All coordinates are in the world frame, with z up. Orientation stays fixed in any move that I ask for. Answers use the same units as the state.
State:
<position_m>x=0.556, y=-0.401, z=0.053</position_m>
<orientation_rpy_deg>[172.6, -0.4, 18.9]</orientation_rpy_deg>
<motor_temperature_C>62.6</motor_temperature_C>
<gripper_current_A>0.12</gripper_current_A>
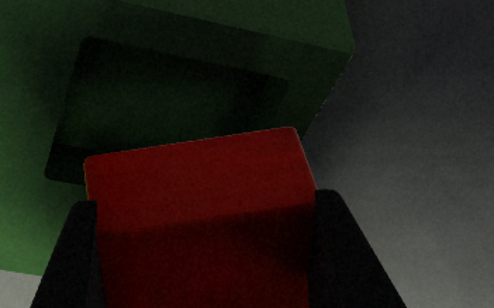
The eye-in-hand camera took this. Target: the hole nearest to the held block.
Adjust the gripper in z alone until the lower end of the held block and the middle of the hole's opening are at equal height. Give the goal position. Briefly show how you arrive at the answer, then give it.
Now at x=0.556, y=-0.401, z=0.053
Move by x=0.000, y=0.000, z=-0.016
x: 0.556 + 0.000 = 0.556
y: -0.401 + 0.000 = -0.401
z: 0.053 - 0.016 = 0.037
So: x=0.556, y=-0.401, z=0.037
